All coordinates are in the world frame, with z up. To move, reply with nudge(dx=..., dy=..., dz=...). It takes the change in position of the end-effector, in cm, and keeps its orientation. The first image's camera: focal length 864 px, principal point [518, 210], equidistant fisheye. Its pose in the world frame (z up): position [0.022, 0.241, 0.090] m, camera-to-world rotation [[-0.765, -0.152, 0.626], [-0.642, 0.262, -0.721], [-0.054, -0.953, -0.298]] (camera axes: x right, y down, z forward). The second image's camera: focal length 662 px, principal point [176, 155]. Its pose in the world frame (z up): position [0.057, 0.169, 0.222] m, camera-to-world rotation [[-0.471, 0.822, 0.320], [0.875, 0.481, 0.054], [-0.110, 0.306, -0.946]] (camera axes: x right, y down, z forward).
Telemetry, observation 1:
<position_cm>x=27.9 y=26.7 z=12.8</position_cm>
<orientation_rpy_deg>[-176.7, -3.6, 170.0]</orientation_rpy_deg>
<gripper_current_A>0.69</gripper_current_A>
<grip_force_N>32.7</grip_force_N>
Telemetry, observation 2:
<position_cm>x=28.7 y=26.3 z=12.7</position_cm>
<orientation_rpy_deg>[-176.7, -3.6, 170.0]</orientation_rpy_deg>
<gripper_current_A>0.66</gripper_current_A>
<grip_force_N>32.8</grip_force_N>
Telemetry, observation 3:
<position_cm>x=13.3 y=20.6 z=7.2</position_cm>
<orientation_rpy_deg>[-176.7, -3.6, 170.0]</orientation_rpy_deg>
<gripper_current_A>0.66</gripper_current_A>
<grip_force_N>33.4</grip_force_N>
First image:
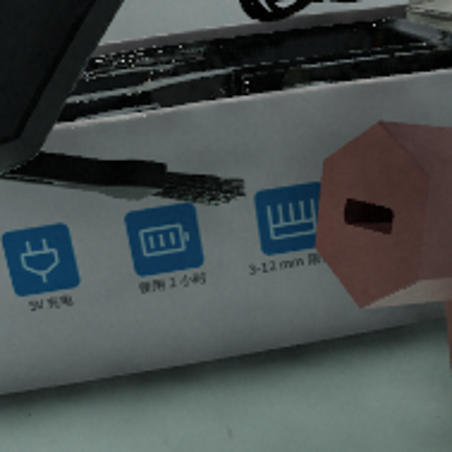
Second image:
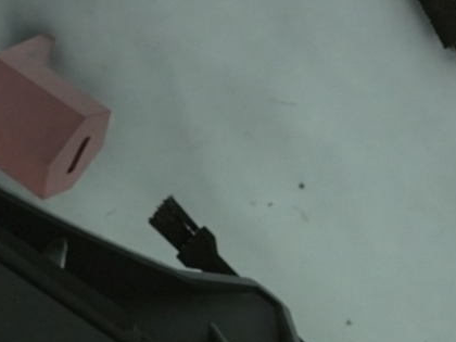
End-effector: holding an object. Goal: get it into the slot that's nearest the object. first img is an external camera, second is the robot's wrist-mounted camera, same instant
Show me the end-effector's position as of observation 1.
x=27.9 y=26.7 z=12.8

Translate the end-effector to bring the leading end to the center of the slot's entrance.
nudge(dx=0.2, dy=-2.6, dz=-1.1)

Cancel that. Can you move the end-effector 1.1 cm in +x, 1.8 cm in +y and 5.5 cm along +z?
nudge(dx=1.1, dy=1.8, dz=5.5)
